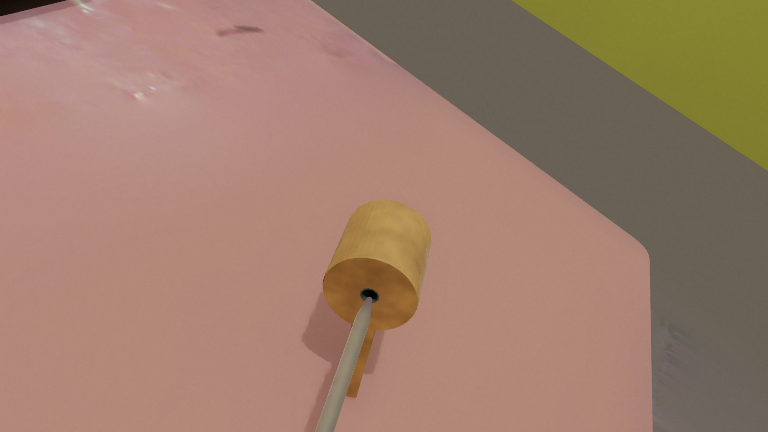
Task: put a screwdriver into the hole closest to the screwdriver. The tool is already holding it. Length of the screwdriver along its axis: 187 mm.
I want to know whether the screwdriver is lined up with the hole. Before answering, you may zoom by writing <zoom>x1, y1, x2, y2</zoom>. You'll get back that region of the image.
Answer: <zoom>290, 230, 420, 360</zoom>
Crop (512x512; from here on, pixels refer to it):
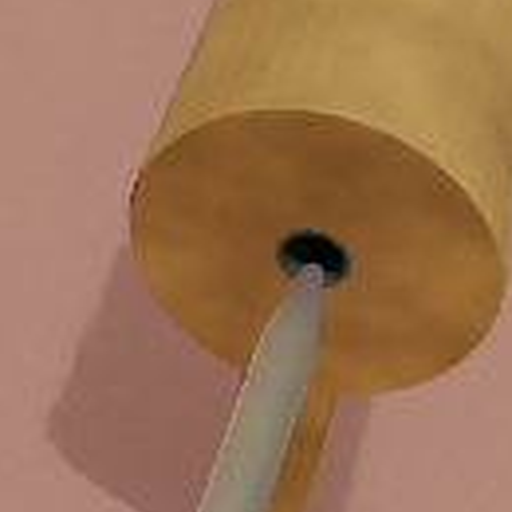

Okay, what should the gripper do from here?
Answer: Move the screwdriver 2.3 mm farther from the camera. Then guide it straight in.

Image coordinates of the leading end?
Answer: (313, 271)

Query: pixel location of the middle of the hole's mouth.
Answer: (313, 258)

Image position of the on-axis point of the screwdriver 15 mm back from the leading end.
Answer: (261, 424)

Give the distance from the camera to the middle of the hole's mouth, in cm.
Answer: 16.7 cm

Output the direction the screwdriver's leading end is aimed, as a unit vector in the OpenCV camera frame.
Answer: [0.21, -0.58, 0.79]

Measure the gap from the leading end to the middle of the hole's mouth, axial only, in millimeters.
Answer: 3.5 mm

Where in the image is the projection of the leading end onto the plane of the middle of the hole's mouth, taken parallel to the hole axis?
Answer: (323, 239)

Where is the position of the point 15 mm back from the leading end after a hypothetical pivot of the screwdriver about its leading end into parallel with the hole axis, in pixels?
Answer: (265, 421)
